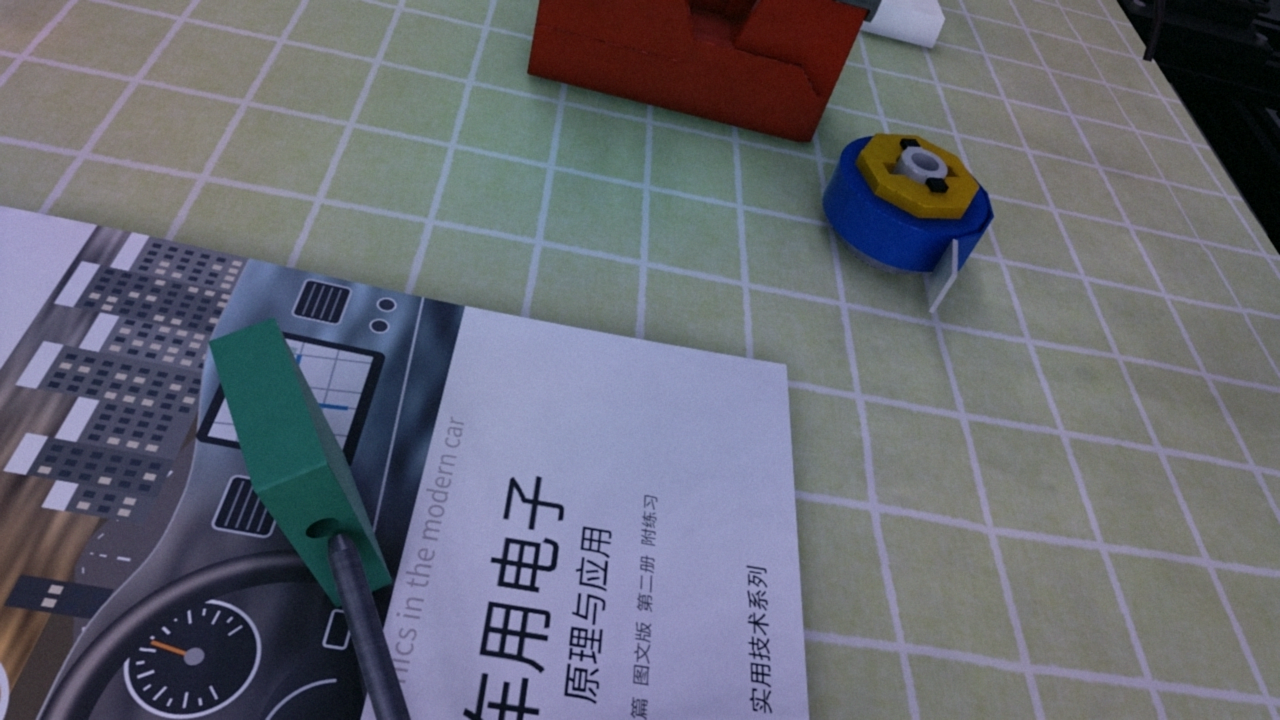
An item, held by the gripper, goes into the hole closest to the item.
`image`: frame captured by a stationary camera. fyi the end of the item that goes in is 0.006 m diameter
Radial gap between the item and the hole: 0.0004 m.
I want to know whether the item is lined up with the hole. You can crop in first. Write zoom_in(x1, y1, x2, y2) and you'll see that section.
zoom_in(260, 440, 500, 680)
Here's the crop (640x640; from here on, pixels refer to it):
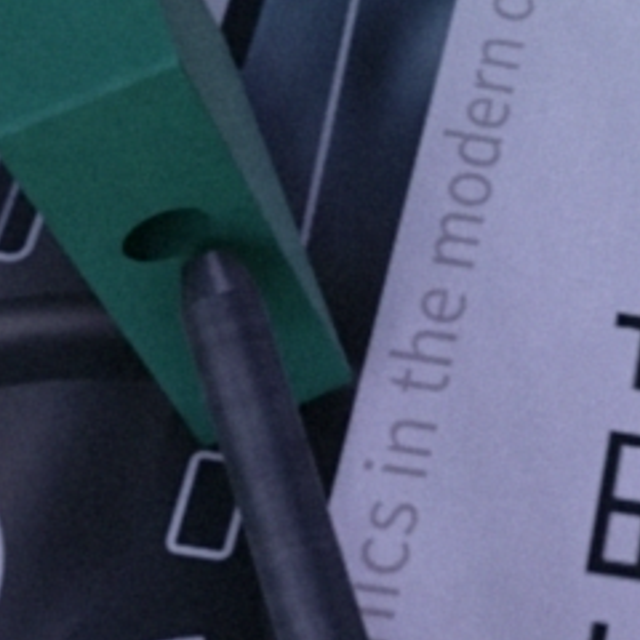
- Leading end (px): (207, 260)
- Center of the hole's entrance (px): (167, 235)
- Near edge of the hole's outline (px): (159, 213)
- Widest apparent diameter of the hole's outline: 95 px
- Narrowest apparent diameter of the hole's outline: 46 px
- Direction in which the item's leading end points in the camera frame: [-0.39, -0.86, 0.34]
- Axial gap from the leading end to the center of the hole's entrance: 2.1 mm
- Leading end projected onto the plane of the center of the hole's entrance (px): (199, 238)
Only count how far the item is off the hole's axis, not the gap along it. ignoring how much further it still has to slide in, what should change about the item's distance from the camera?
make it closer
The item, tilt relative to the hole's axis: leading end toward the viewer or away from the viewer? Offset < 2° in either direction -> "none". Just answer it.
Toward
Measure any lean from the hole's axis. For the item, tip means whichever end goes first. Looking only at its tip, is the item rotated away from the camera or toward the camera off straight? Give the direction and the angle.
Toward the camera, 14°
